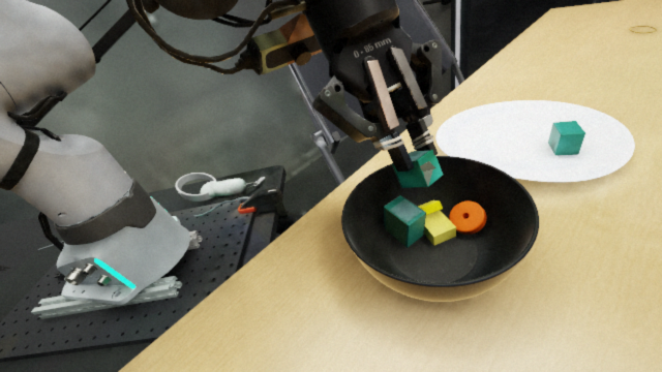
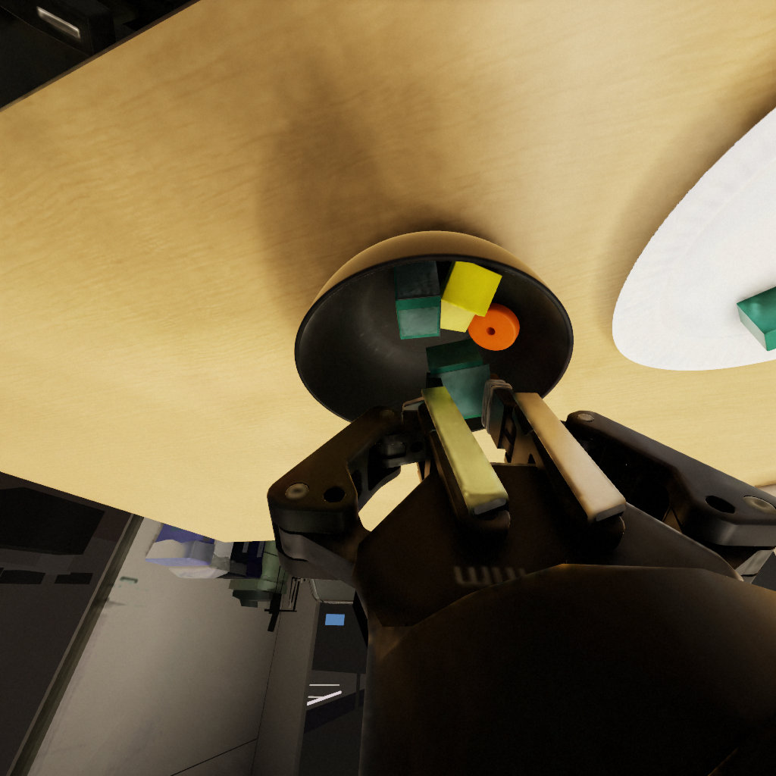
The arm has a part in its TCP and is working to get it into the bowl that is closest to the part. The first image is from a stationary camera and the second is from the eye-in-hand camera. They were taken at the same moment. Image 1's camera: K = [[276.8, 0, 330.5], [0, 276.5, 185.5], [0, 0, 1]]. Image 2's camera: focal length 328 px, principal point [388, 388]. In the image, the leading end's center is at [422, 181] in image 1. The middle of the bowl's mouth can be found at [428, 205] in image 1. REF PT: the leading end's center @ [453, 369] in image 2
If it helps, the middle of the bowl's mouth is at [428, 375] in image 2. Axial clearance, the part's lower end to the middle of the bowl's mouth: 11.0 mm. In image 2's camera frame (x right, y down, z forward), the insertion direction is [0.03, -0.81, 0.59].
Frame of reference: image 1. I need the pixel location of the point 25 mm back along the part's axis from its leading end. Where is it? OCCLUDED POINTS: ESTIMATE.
[413, 159]
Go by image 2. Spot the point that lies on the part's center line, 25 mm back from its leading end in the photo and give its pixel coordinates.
[459, 390]
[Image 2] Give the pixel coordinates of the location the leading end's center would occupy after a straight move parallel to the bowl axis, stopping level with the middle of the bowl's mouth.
[451, 355]
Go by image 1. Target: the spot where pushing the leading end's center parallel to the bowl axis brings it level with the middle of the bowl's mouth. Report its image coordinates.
[423, 190]
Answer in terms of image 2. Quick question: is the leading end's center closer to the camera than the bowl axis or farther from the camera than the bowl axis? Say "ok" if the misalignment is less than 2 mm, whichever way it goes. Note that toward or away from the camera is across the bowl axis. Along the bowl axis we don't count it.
Closer
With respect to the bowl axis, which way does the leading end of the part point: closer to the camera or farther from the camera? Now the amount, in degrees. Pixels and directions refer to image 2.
Farther, 24 degrees
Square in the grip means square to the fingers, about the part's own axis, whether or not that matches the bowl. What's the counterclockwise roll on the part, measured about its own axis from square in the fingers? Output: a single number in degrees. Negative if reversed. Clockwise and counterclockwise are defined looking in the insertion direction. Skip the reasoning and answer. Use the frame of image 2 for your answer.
+14
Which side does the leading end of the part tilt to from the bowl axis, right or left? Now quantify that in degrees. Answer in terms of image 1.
Right, 16 degrees
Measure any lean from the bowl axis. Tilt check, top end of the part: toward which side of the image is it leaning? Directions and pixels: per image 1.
Left
